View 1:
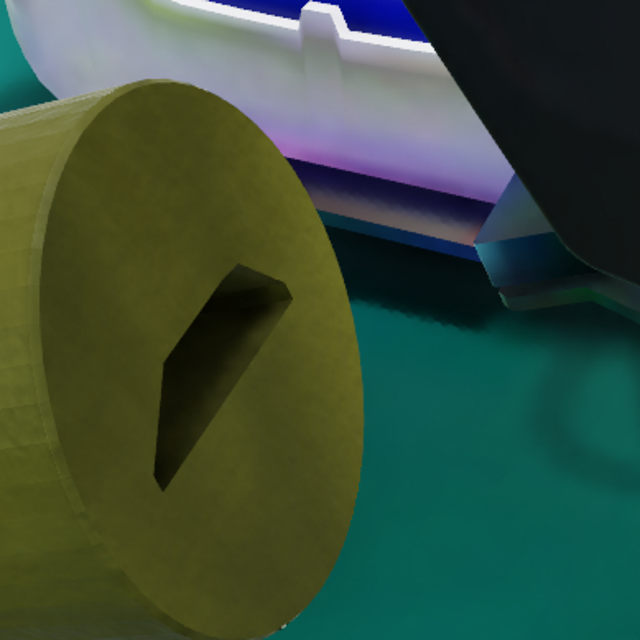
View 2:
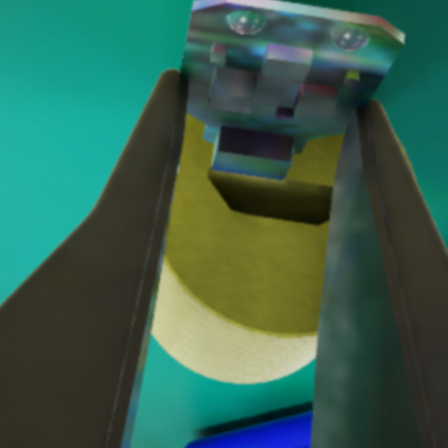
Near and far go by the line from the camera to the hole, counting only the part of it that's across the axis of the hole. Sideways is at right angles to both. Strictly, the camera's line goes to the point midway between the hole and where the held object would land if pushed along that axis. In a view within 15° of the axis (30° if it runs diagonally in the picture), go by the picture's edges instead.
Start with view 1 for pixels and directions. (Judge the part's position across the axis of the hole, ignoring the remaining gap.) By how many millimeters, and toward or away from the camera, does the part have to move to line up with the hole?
5.9 mm toward the camera.
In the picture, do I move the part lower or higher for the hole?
Move it lower in the picture.
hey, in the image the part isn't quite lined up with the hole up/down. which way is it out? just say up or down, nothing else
up
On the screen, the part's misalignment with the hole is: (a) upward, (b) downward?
(a) upward
